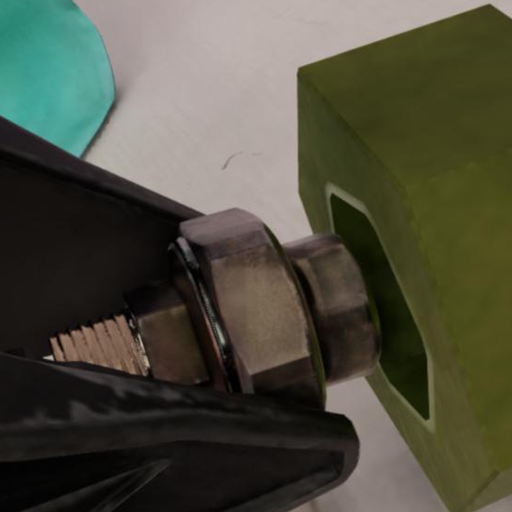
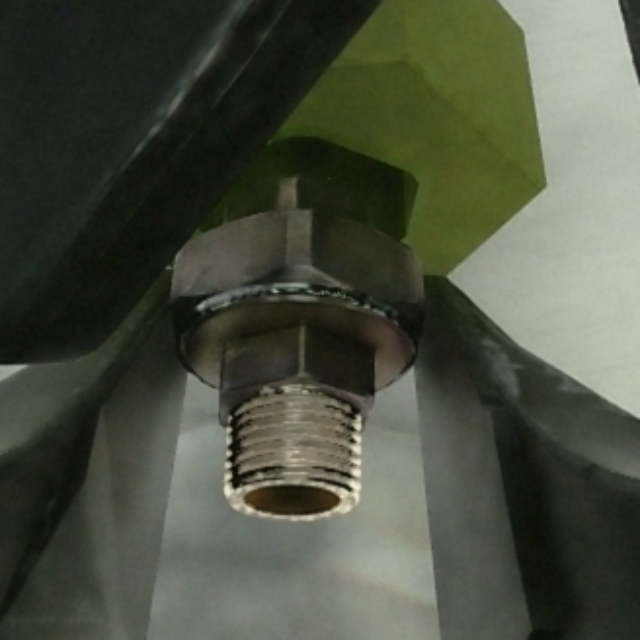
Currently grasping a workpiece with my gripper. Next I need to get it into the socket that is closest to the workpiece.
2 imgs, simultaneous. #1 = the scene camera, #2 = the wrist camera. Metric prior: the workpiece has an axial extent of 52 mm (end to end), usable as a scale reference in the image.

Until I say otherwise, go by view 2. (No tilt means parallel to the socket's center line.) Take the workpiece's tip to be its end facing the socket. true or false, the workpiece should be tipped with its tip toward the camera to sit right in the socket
true
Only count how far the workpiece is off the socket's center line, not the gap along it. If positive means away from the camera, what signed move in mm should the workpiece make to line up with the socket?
+4.0 mm
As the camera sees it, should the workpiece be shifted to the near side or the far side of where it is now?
the far side
